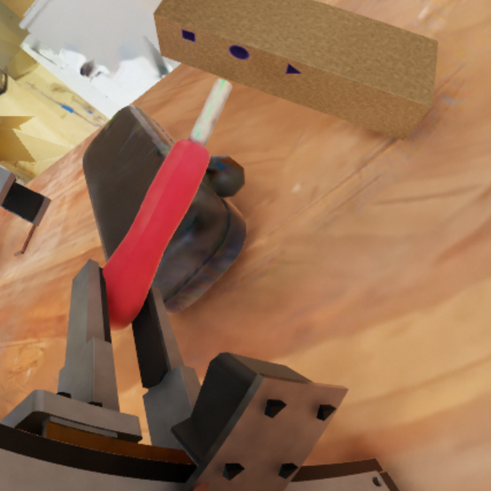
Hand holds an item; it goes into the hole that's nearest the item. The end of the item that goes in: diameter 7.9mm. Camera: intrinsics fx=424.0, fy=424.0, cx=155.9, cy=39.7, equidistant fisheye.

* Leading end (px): [224, 83]
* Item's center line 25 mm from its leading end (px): [200, 133]
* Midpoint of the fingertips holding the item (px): [116, 286]
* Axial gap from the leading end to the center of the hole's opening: 20.4 mm
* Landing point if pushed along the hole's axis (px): [241, 48]
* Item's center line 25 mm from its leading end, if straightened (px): [200, 130]

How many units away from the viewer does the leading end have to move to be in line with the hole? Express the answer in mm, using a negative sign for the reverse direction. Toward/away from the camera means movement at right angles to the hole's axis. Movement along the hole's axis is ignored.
+3.8

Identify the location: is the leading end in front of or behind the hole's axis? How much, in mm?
3.8 mm in front

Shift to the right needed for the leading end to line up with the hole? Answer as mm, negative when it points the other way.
0.0

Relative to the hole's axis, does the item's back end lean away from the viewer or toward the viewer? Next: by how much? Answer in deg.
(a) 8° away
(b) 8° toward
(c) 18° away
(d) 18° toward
a

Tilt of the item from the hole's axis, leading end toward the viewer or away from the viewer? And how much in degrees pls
8° toward
